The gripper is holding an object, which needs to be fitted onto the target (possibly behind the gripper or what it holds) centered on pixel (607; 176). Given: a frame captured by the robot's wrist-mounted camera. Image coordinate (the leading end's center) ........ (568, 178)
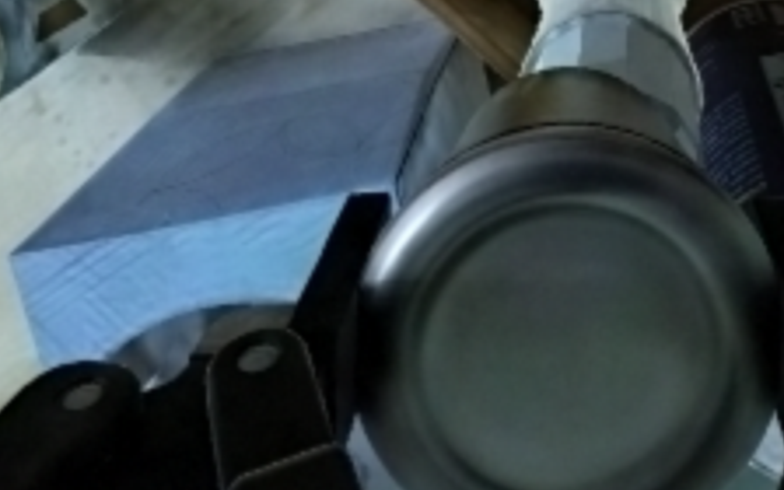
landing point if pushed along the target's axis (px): (569, 166)
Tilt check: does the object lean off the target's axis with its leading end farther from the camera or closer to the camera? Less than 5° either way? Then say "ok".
farther
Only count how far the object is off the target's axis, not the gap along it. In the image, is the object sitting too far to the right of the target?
No
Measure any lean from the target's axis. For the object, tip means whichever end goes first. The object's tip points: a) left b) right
a
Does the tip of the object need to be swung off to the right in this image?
Yes.
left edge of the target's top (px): (509, 170)
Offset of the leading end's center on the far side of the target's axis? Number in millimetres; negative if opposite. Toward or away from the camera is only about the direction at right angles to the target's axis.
-2
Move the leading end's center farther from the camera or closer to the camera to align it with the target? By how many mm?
farther, 2 mm
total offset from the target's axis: 9 mm
